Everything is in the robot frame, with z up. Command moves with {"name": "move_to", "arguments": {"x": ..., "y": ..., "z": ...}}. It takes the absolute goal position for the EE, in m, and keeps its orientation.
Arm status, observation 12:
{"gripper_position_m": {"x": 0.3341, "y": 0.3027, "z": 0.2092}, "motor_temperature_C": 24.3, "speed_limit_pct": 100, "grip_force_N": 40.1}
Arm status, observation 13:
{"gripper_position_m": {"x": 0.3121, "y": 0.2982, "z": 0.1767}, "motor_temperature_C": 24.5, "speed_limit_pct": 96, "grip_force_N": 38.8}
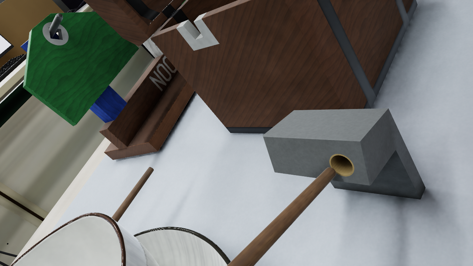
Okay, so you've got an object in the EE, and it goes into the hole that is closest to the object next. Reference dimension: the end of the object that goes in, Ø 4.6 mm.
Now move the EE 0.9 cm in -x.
{"name": "move_to", "arguments": {"x": 0.3031, "y": 0.2982, "z": 0.1767}}
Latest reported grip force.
38.8 N
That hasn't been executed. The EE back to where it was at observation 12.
{"name": "move_to", "arguments": {"x": 0.3341, "y": 0.3027, "z": 0.2092}}
